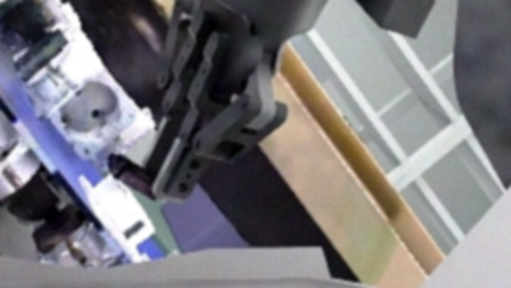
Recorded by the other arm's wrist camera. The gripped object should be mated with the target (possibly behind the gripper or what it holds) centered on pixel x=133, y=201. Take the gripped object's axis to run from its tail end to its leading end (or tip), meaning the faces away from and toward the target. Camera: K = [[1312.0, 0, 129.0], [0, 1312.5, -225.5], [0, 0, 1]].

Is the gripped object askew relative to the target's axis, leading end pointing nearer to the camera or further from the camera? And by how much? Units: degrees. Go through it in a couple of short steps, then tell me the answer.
If it were straight, the gripped object would be seen about 85° from end-on
It's seen about 71° from end-on
Its tail end leans 85 - 71 = 14° nearer to the camera, so its leading end points further from the camera
Answer: 14° further
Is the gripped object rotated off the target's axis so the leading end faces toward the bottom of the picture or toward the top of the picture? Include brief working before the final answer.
Leading end at (130, 180)
10 mm back along its center line: (140, 167)
If it were straight, that would be at (144, 170)
The difference has a component of 3.9 px toward the top of the picture
At about 1.76 px/mm, that's 3.9 / 1.76 = 2.2 mm
Its tail end leans asin(2.2 / 10) = 13° that way, so its leading end points toward the bottom of the picture
Answer: Down
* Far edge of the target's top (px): (136, 199)
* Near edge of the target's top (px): (131, 203)
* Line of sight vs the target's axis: 85°
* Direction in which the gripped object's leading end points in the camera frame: [-0.60, 0.79, 0.09]
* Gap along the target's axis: 6.3 mm
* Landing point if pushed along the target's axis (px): (122, 187)
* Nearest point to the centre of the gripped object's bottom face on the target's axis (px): (142, 194)
